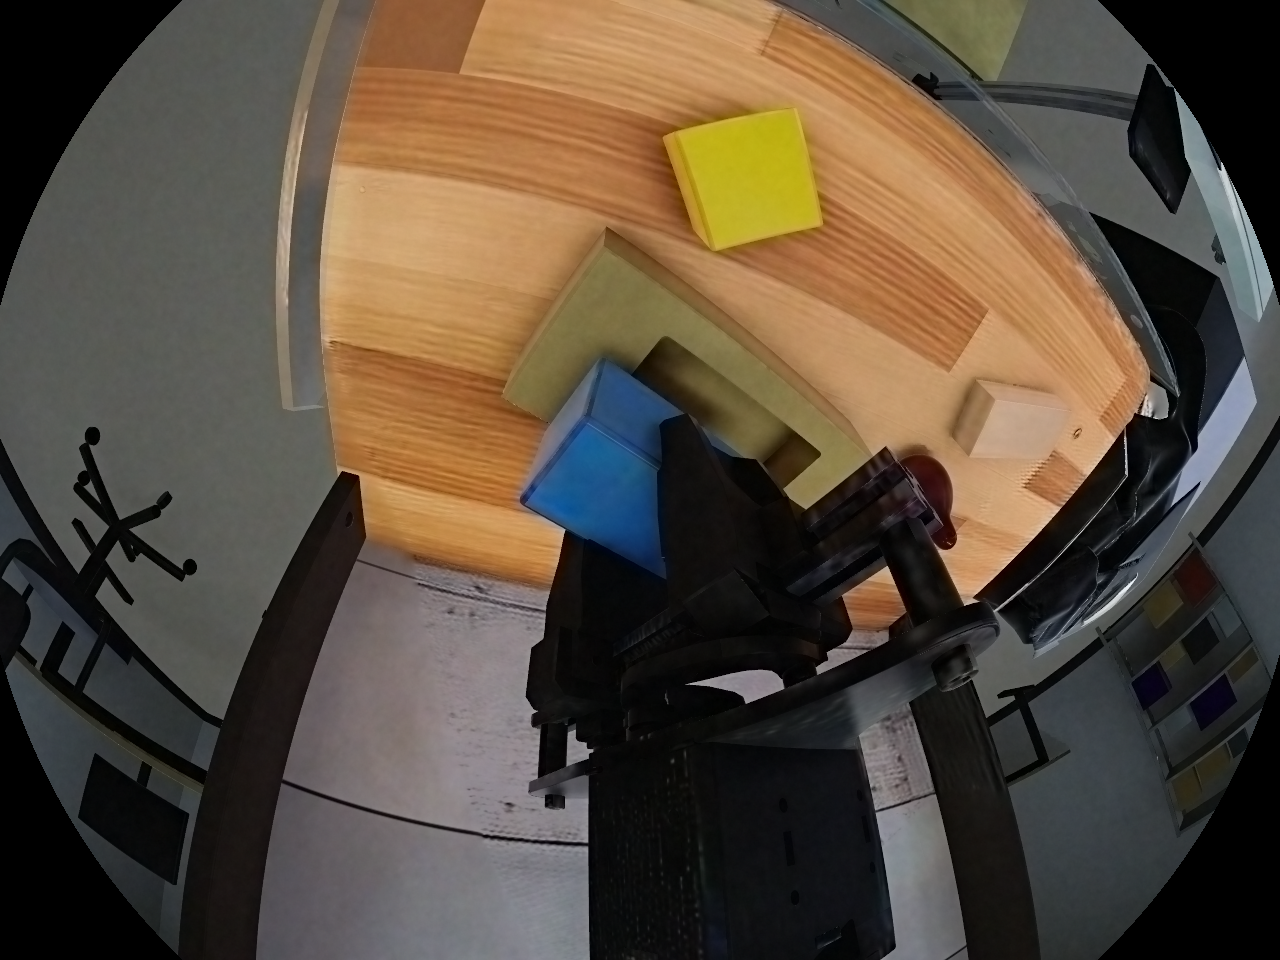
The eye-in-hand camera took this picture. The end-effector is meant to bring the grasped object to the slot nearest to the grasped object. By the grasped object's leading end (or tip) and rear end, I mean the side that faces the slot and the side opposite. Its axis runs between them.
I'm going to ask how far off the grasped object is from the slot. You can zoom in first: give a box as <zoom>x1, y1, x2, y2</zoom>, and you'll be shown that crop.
<zoom>440, 100, 990, 650</zoom>
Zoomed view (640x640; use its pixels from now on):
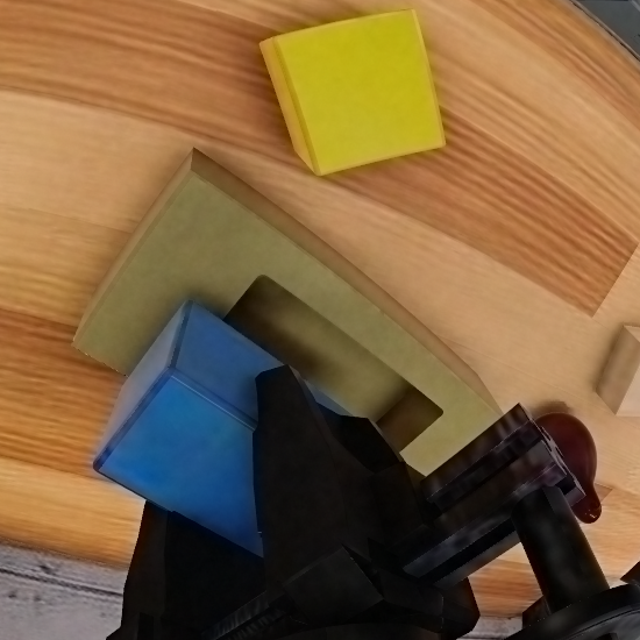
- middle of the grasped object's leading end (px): (262, 415)
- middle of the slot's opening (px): (322, 392)
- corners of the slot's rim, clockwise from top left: (261, 272), (446, 411), (364, 481), (178, 373)
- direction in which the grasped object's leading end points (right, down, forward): [0.06, -0.63, 0.77]
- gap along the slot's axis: 8 mm
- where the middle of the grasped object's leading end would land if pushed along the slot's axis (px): (259, 394)

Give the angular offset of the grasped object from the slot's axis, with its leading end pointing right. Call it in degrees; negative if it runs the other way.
5

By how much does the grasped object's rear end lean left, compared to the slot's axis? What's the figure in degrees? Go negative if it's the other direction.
5

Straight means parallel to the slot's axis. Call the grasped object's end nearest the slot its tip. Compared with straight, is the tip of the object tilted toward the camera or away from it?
The tip is tilted 3° away from the camera.

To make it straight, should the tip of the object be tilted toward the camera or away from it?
The tip should be tilted 3° toward the camera.
